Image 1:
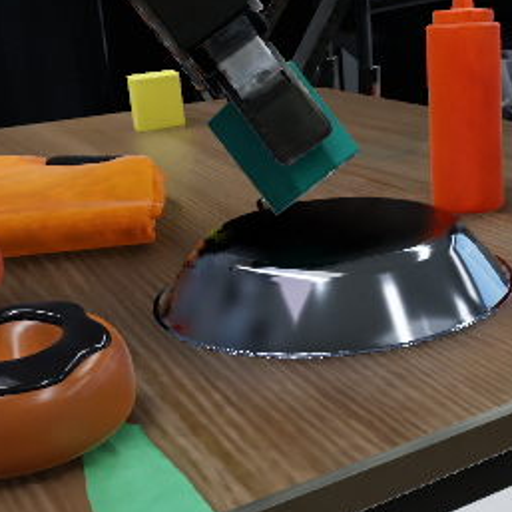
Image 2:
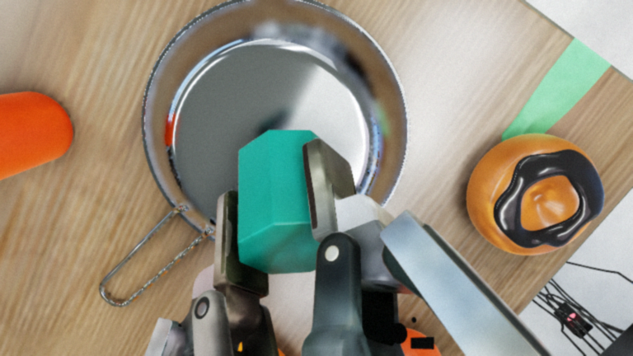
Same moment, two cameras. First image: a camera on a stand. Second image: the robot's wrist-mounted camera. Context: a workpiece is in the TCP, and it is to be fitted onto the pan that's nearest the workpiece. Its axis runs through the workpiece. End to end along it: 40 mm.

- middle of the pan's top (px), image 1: (334, 225)
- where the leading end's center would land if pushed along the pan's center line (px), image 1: (321, 230)
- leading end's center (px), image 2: (286, 161)
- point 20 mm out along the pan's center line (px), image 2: (267, 160)
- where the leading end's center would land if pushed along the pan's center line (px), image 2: (288, 151)
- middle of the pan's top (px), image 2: (272, 148)

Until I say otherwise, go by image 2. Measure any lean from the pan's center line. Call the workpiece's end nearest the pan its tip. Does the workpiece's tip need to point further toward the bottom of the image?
Yes

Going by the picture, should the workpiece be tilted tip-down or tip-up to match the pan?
tip-down

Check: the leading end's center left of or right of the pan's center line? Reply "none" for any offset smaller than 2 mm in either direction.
right

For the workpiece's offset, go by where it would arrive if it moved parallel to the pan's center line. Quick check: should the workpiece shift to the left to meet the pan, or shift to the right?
It should shift to the left.
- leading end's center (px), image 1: (317, 183)
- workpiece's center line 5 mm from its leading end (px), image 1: (309, 172)
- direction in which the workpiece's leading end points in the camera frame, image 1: [0.61, 0.79, 0.09]

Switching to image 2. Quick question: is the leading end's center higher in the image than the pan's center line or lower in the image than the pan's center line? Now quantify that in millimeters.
lower, 1.4 mm
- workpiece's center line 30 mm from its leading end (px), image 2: (292, 226)
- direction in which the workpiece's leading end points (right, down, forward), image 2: [-0.12, -0.79, 0.60]
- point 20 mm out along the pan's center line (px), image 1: (330, 173)

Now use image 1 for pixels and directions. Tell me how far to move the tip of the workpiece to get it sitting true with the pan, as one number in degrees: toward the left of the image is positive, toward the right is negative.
33°

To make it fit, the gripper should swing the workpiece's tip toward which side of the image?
Left

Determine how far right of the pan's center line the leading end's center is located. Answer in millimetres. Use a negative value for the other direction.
-4.9

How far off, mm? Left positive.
4.9 mm
